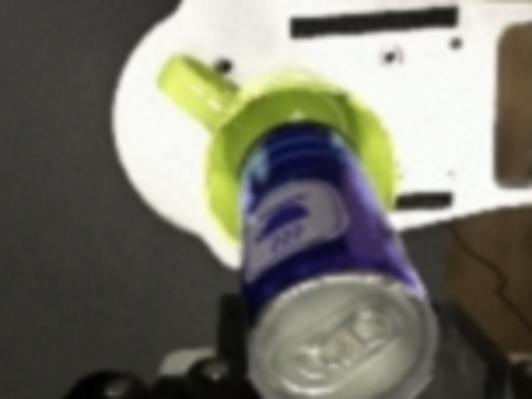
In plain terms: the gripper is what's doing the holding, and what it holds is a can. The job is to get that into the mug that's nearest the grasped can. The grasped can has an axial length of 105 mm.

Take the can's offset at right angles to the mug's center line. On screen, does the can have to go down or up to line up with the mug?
Down

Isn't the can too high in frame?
Yes

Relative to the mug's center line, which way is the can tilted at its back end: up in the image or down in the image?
Down

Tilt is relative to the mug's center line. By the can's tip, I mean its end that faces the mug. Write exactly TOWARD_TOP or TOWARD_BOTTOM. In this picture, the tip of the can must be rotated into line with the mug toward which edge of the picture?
TOWARD_BOTTOM

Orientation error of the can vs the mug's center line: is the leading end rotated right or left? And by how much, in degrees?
3° left
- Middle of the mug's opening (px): [300, 181]
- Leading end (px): [300, 178]
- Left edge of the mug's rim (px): [207, 180]
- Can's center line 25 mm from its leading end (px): [307, 208]
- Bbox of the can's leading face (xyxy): [237, 119, 362, 232]
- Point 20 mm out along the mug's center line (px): [303, 194]
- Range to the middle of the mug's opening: 26.1 cm
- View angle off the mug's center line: 15°
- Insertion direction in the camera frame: [0.02, -0.29, 0.96]

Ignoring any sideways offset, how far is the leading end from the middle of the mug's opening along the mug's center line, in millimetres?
Can't tell exactly from this far: roughly 0 to 21 mm. A closer look would settle it.
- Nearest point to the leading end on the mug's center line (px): [301, 188]
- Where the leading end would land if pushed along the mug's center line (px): [298, 171]
